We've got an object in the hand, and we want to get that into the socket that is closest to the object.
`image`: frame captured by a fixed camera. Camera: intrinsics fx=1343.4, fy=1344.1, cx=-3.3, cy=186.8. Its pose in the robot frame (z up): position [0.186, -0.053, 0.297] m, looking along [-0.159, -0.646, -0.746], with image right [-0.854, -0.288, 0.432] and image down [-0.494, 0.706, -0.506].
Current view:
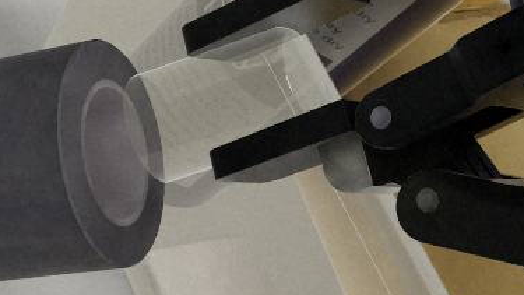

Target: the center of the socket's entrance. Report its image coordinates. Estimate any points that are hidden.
[116, 152]

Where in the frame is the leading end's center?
[152, 128]

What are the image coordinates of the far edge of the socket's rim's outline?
[143, 147]

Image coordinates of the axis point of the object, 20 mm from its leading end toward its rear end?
[228, 103]

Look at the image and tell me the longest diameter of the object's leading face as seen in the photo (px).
112

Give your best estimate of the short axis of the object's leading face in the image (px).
48

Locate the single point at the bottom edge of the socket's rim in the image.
[126, 218]

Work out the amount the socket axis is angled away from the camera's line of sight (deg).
64

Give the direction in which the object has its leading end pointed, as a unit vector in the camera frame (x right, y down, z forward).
[-0.80, 0.27, 0.54]

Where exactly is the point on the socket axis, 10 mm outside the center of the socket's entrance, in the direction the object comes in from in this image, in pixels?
[156, 146]

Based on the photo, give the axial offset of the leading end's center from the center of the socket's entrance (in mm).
3.4

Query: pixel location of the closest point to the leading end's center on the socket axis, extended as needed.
[129, 150]

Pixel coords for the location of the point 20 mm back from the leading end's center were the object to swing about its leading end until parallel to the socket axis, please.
[232, 115]

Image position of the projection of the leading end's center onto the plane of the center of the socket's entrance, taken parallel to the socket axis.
[140, 130]

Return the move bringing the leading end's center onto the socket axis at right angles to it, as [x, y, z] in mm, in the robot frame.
[5.0, 13.9, 3.6]

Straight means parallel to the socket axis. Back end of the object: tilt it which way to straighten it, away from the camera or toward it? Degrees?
Away from the camera, 2°

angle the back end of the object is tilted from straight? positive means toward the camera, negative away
+2°

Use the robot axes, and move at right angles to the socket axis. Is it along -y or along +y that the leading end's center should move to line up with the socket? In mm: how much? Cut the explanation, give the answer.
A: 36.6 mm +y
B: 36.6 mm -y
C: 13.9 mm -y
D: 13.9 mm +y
D

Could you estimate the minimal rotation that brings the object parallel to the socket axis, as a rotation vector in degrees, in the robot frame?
[-3, -8, -2]

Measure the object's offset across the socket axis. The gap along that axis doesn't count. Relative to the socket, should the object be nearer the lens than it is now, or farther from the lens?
Nearer

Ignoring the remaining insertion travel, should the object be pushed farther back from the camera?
No.

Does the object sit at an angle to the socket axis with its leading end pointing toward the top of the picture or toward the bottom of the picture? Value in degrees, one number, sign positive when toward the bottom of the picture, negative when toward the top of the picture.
9

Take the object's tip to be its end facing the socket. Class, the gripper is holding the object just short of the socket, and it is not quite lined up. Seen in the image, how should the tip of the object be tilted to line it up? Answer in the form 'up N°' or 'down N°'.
up 9°

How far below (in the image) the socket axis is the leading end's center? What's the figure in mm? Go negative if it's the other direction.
-4.2

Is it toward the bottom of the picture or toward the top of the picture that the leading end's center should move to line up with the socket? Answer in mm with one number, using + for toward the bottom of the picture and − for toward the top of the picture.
4.2
